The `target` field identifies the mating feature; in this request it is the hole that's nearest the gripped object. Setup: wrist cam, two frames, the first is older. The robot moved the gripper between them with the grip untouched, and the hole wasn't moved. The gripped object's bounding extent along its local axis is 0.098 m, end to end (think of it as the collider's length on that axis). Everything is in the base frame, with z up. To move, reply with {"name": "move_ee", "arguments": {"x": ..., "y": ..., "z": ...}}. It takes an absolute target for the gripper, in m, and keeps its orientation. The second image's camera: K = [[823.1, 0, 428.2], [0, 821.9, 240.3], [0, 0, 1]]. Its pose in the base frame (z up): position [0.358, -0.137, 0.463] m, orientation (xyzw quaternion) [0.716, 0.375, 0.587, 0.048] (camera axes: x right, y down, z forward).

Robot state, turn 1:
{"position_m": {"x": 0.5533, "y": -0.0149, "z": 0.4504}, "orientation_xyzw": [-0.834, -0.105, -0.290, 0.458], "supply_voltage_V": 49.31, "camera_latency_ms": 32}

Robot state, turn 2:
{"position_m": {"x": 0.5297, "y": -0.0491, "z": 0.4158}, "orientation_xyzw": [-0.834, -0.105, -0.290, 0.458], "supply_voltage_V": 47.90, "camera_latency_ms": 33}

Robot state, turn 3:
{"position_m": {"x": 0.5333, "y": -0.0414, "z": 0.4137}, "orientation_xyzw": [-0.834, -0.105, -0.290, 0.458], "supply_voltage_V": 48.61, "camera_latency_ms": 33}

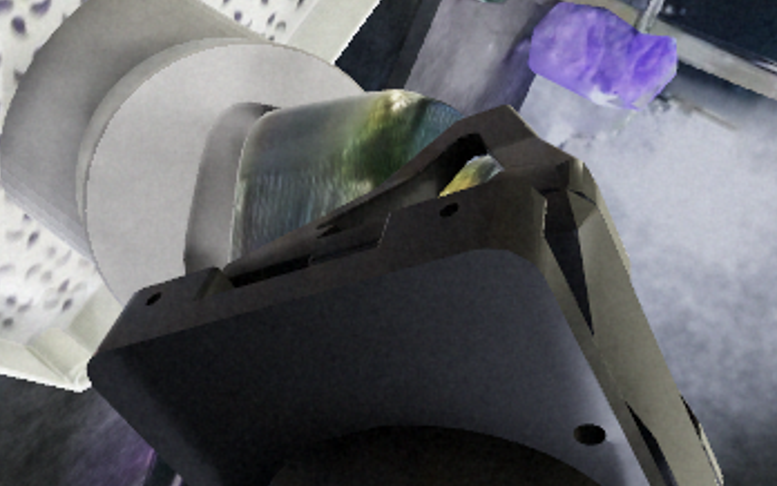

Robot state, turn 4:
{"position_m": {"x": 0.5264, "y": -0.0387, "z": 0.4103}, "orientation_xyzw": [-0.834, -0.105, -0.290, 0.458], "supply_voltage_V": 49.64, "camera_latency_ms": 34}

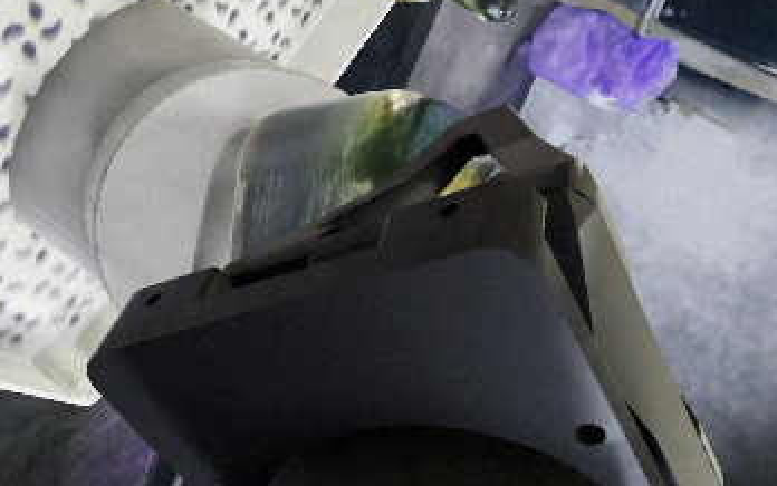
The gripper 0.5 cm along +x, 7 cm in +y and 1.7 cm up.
{"name": "move_ee", "arguments": {"x": 0.5314, "y": 0.0313, "z": 0.4273}}
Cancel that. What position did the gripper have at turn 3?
{"x": 0.5333, "y": -0.0414, "z": 0.4137}
